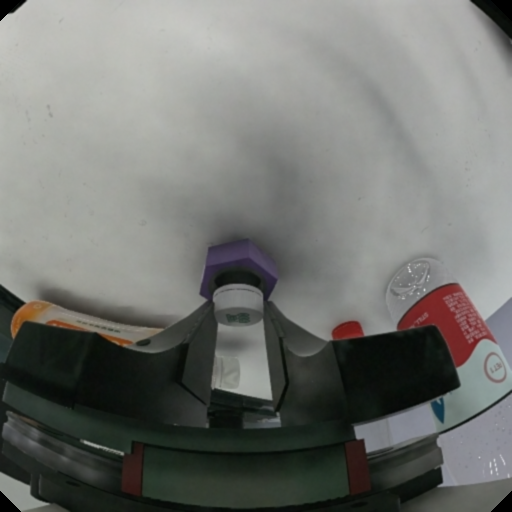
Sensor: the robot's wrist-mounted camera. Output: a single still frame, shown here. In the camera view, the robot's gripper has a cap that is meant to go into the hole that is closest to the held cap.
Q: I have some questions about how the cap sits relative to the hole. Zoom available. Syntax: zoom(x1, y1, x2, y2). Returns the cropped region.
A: zoom(190, 240, 290, 340)
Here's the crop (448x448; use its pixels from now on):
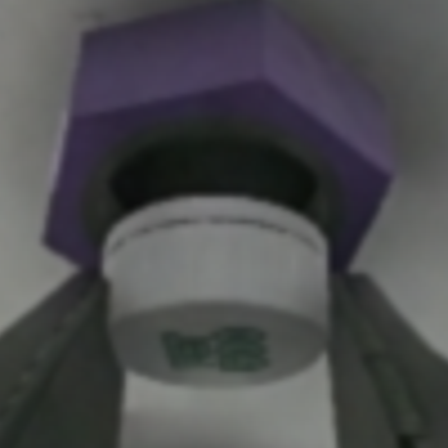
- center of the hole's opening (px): (213, 215)
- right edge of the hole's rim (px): (326, 215)
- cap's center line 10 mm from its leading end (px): (215, 319)
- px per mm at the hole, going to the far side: 5.0
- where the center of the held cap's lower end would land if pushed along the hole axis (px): (215, 231)

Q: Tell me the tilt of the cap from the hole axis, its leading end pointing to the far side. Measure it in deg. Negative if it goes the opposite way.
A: -13

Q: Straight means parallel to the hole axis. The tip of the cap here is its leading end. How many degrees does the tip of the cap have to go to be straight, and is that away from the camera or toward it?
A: 13°, away from the camera

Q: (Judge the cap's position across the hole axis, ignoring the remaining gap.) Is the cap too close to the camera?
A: No.
